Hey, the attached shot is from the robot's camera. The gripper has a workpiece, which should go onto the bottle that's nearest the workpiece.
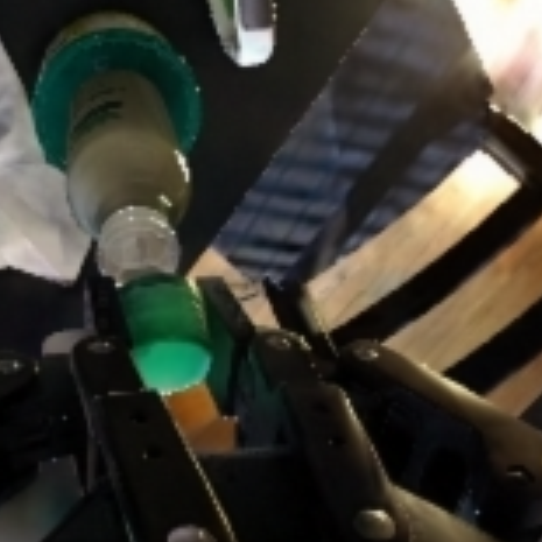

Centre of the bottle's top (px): (143, 290)
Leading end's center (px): (155, 304)
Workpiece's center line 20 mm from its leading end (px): (164, 366)
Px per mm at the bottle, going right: 3.5
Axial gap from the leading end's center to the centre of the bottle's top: 9.6 mm
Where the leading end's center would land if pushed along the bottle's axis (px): (152, 284)
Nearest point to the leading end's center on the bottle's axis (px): (145, 311)
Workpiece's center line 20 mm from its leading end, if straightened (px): (162, 352)
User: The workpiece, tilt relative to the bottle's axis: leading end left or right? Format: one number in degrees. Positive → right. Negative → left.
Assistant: -0.3
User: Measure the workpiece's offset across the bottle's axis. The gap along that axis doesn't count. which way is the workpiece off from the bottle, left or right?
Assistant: right
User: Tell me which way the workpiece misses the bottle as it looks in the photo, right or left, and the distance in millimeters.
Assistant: Right, 2.8 millimeters
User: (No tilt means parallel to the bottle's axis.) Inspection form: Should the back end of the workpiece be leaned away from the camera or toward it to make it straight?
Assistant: The back end should be leaned 15.0° toward the camera.
